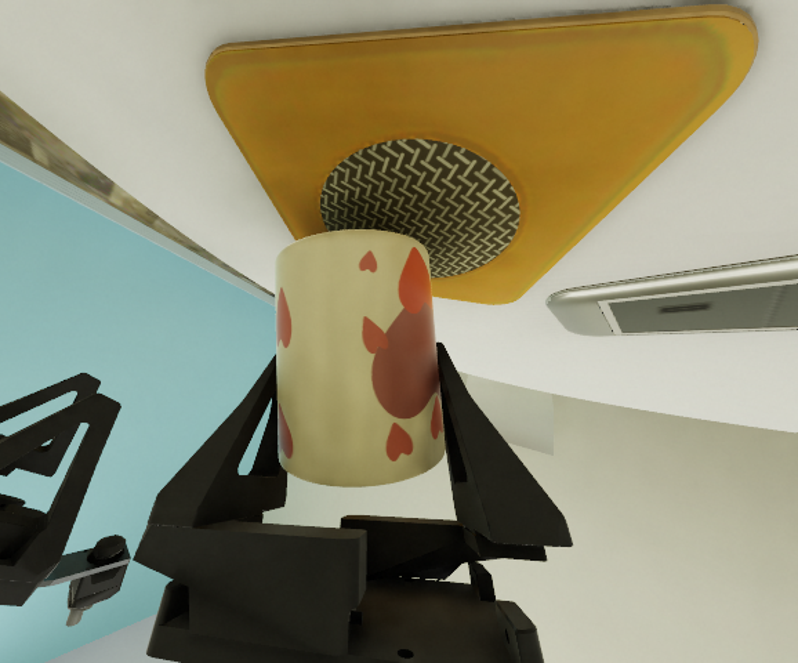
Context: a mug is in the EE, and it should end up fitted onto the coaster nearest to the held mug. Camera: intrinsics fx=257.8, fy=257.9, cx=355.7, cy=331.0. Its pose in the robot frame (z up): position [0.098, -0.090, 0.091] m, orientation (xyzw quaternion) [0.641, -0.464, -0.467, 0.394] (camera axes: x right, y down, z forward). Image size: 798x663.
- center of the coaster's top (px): [410, 231]
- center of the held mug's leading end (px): [351, 261]
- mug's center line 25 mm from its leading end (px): [354, 306]
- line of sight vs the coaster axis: 52 degrees
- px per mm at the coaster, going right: 1.9
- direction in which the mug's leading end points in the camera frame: [-0.05, -1.00, 0.07]
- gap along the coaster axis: 20.9 mm
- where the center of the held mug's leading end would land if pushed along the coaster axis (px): [360, 228]
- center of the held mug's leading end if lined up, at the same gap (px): [402, 265]
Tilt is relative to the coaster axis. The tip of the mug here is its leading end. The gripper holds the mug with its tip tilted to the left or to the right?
The tip is tilted to the left.
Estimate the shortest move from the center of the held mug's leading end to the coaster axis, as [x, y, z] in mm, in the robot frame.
[10.0, -26.0, 0.0]
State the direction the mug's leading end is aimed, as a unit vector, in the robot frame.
[0.15, 0.31, -0.94]
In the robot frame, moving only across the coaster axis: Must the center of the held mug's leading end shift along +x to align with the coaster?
yes
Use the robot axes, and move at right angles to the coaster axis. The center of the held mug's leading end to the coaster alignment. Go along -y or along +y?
-y
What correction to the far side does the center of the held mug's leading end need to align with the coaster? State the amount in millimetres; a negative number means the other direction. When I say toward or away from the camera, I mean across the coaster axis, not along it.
-7.7
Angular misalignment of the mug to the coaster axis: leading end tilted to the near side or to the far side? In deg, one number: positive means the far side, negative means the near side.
-11
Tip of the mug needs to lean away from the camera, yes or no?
Yes
